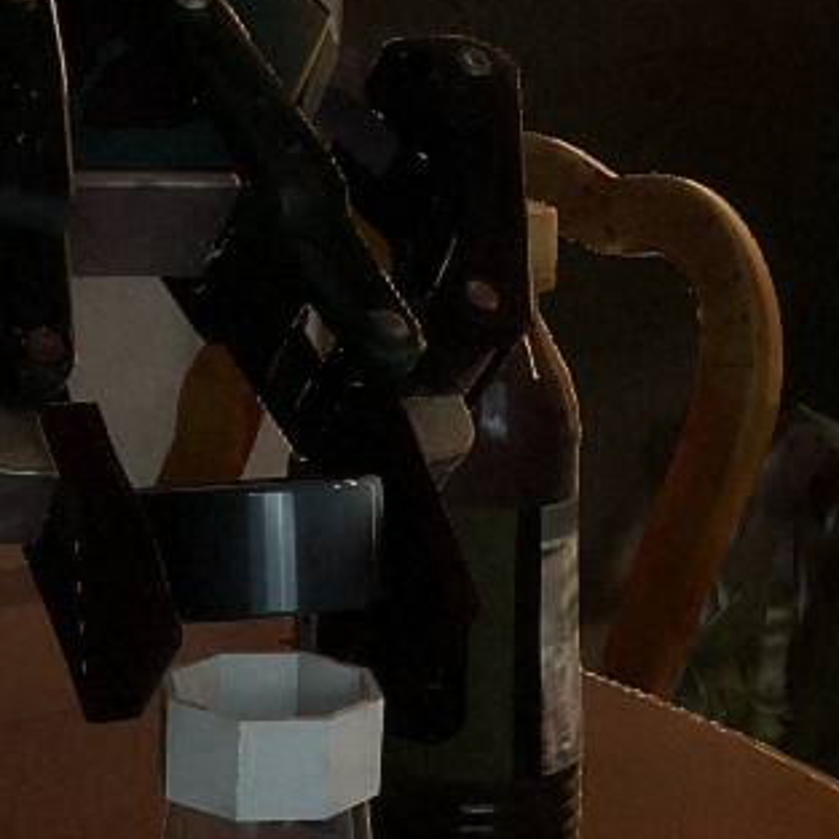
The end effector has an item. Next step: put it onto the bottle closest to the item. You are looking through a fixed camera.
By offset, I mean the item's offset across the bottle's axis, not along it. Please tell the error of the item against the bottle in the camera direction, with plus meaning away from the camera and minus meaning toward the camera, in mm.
+7.8 mm

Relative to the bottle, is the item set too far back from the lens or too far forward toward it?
Too far back from the lens, 7.8 mm.

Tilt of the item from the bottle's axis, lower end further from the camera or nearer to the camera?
nearer

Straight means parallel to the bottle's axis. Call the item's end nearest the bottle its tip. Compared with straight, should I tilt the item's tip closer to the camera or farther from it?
Farther from the camera.

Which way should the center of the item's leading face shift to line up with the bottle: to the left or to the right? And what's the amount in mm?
2.4 mm right

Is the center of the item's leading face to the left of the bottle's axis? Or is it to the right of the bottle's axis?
left

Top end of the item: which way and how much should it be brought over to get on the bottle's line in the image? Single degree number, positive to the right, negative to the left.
7°

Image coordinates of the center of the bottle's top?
(273,683)

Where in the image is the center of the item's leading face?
(257,610)

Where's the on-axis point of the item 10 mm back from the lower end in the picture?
(251,536)

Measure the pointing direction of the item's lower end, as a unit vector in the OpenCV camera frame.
[0.06, 0.99, 0.12]

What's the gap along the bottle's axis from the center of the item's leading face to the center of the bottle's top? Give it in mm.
7.6 mm

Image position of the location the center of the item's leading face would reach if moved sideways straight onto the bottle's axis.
(275,629)

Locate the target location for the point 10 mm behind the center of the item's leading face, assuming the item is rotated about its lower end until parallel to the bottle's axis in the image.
(260,538)

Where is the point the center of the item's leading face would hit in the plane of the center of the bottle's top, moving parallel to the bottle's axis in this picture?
(255,664)
